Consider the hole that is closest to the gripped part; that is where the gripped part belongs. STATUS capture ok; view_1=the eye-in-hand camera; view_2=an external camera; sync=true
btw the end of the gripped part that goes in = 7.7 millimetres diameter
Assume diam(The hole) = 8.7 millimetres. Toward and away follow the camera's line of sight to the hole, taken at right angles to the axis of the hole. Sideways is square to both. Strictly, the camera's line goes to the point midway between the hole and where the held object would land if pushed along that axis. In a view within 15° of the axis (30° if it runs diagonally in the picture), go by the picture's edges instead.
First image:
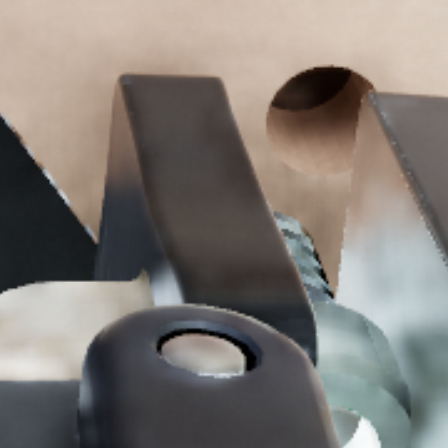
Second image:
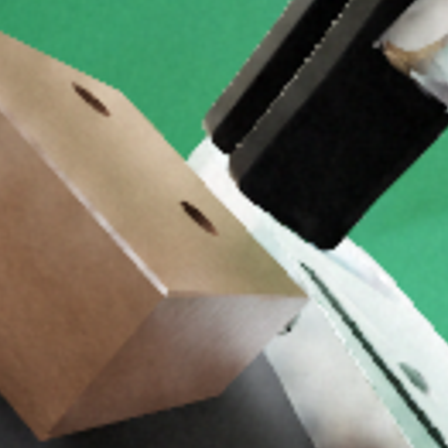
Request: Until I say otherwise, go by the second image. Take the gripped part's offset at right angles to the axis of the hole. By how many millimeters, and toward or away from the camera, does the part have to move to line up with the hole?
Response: 1.3 mm away from the camera.

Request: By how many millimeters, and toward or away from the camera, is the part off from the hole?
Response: 1.3 mm toward the camera.

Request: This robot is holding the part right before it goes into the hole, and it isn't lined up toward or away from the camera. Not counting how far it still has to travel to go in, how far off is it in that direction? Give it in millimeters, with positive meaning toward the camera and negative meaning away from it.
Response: +1.3 mm

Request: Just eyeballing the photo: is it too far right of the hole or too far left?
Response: It's too far right.

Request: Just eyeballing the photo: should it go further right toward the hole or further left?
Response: It should go further left.

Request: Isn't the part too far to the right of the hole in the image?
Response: Yes
